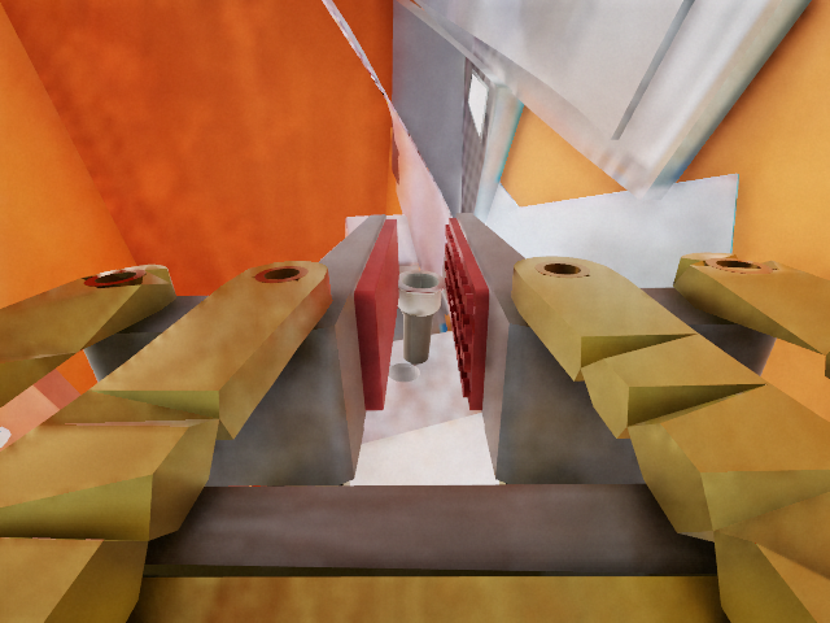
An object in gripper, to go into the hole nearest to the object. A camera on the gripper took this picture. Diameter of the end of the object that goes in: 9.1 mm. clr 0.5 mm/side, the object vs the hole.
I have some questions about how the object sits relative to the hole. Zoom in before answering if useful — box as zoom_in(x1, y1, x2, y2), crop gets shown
zoom_in(310, 220, 490, 400)
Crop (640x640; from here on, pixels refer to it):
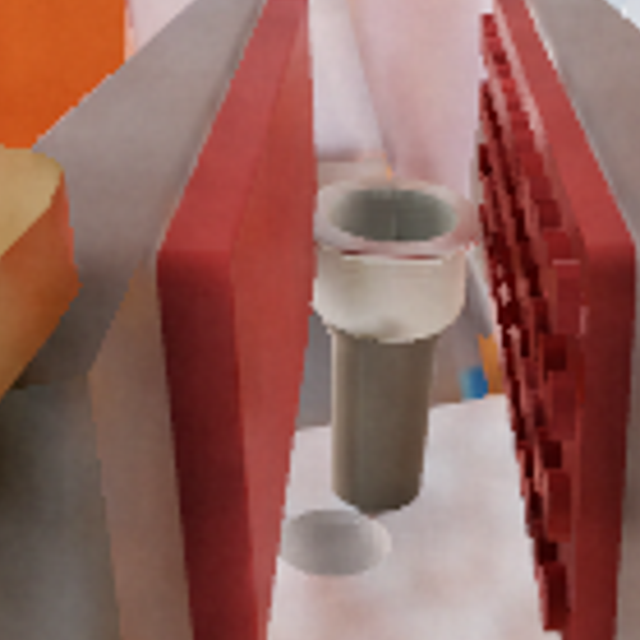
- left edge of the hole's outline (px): (275, 540)
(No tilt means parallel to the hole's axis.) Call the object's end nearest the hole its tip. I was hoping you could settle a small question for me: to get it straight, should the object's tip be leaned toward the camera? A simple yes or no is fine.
Yes
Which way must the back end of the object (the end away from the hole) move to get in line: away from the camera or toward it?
Away from the camera
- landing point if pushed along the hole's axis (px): (375, 510)
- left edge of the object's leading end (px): (330, 487)
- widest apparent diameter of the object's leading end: 90 px
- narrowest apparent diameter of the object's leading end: 54 px
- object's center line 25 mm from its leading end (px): (390, 240)
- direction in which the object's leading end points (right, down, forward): [-0.05, 0.87, 0.49]
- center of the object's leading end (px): (375, 489)
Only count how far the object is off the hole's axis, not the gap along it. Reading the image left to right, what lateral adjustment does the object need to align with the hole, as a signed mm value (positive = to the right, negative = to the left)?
-3.7 mm
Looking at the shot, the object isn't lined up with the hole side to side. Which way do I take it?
Left
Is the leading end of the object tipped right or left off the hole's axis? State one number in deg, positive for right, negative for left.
-1.1
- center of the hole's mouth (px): (333, 541)
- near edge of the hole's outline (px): (331, 577)
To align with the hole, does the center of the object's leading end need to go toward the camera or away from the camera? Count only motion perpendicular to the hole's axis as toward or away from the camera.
toward
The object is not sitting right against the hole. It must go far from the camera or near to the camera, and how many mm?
Near to the camera, by 5.0 mm.
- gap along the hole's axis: 2.3 mm
